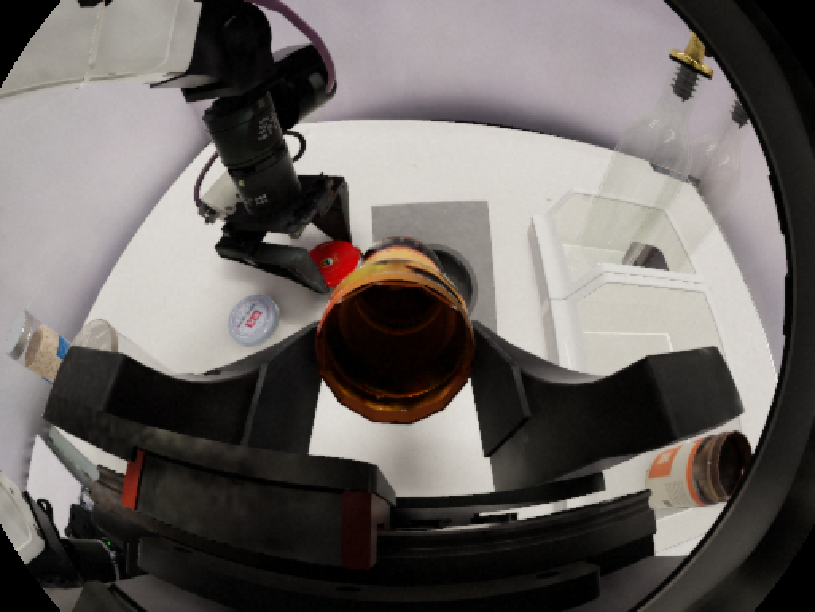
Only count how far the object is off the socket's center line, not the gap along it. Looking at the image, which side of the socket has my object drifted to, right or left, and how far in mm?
Left, 27 mm
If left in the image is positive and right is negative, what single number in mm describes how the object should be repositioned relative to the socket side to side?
-27 mm
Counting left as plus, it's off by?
27 mm
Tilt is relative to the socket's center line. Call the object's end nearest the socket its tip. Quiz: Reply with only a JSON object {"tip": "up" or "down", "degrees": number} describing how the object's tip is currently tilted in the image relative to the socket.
{"tip": "up", "degrees": 15}
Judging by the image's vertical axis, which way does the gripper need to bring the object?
Down
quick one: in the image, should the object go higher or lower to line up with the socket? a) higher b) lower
b
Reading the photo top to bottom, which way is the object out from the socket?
Toward the top
